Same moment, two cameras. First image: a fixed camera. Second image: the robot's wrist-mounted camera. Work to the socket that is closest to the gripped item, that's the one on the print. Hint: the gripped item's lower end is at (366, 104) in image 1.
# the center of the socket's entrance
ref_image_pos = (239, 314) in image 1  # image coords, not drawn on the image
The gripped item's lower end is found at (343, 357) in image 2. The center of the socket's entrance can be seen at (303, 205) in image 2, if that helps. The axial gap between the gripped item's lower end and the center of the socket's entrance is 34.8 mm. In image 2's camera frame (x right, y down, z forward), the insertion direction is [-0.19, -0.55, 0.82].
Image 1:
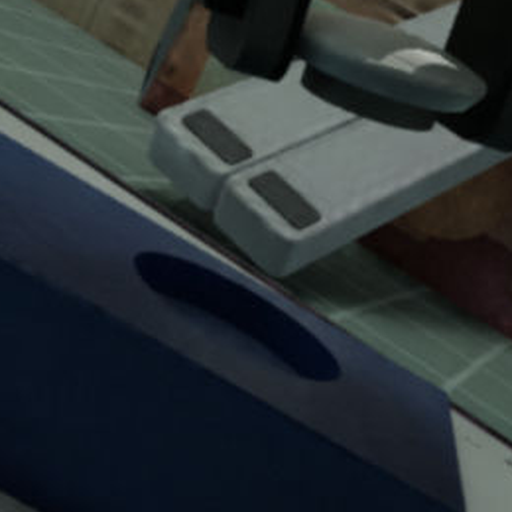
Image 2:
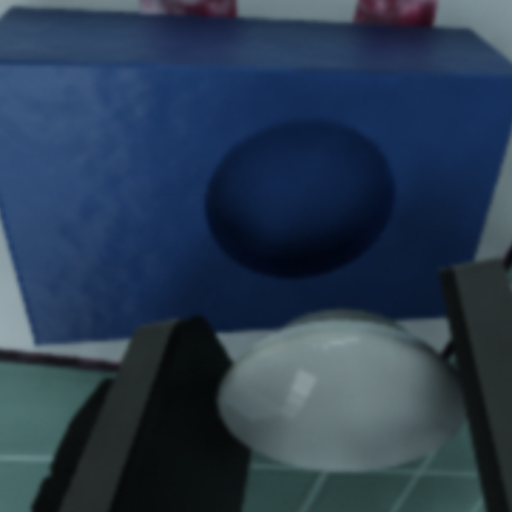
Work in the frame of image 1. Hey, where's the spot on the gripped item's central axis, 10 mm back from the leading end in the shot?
(391, 33)
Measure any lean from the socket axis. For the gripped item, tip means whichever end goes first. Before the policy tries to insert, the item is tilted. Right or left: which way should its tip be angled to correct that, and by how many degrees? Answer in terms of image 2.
Left, 12 degrees
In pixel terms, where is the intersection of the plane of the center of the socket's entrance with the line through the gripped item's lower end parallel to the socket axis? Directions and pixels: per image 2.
(305, 206)
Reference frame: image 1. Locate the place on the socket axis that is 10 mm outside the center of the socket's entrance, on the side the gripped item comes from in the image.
(273, 255)
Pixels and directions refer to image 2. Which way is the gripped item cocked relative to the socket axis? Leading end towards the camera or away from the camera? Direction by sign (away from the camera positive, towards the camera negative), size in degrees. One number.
-4
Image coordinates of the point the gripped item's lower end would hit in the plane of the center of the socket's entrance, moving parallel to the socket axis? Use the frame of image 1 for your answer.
(242, 316)
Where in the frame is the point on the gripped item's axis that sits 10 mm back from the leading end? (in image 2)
(342, 432)
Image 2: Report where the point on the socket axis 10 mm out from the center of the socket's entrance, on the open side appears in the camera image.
(311, 239)
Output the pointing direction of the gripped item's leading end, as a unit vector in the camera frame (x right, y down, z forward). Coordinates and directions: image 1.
[-0.32, 0.87, 0.37]
